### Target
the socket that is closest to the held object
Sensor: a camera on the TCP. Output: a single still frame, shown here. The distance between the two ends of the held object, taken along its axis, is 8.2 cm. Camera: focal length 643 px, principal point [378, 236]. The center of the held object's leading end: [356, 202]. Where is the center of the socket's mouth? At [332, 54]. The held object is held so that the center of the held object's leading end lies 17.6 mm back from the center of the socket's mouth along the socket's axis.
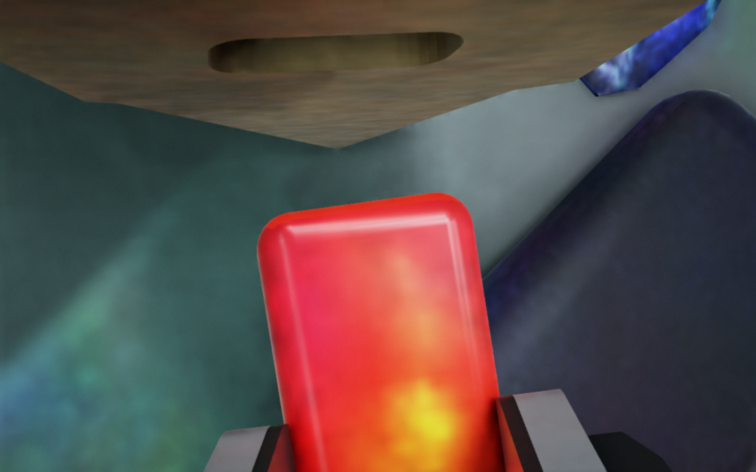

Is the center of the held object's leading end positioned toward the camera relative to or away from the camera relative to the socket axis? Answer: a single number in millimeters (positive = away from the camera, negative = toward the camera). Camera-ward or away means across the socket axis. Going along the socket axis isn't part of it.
-3.3
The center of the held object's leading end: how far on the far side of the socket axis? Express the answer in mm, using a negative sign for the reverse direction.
-3.3
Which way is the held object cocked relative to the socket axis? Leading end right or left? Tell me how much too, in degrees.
Left, 6°
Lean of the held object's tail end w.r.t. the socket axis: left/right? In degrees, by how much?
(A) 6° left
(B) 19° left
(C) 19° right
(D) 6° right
D
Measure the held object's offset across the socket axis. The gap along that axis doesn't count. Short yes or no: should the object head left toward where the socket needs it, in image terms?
Yes
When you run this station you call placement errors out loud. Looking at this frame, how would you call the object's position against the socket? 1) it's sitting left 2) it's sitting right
2
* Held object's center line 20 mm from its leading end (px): [384, 375]
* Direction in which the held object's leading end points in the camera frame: [-0.16, -0.99, -0.02]
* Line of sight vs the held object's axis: 88°
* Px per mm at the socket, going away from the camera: 2.2
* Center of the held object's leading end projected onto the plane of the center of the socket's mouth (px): [348, 46]
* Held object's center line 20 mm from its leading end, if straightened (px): [366, 377]
